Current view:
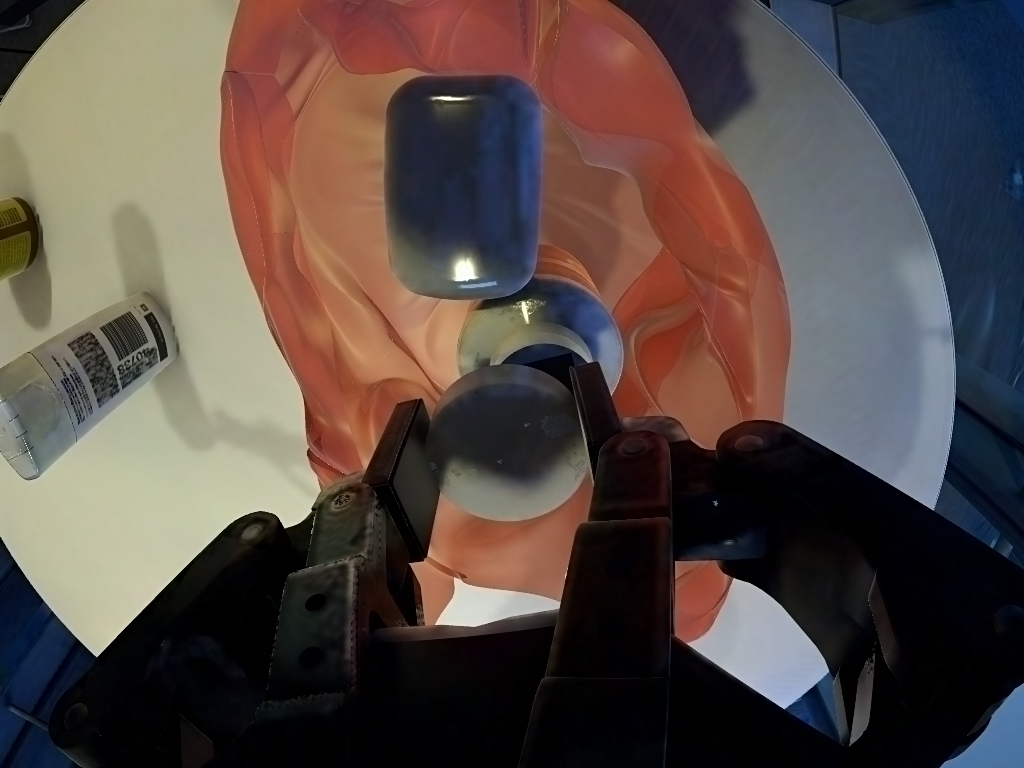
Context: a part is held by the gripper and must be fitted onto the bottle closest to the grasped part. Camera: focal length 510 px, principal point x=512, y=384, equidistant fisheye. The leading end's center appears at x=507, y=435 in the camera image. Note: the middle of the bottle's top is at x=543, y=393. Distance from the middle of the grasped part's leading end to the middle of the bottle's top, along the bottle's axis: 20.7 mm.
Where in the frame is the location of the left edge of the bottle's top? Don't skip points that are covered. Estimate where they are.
x=489, y=395
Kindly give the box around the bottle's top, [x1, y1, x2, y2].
[490, 343, 597, 438]
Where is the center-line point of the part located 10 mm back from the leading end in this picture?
x=507, y=457
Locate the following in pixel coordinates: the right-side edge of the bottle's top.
x=597, y=391
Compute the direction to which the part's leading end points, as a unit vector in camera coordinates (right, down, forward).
[0.00, -0.43, 0.90]
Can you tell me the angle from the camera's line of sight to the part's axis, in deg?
31.5
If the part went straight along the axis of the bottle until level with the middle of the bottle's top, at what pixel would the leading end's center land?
x=508, y=397
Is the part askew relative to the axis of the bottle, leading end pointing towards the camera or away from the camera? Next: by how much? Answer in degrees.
0.3° away
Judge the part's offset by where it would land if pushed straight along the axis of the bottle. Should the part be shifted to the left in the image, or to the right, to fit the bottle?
It should be shifted to the right.
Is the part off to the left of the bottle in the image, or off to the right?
It's off to the left.
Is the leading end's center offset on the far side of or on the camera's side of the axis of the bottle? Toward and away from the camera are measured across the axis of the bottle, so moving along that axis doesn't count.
Far side
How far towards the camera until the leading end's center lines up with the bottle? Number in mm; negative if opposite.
0.9
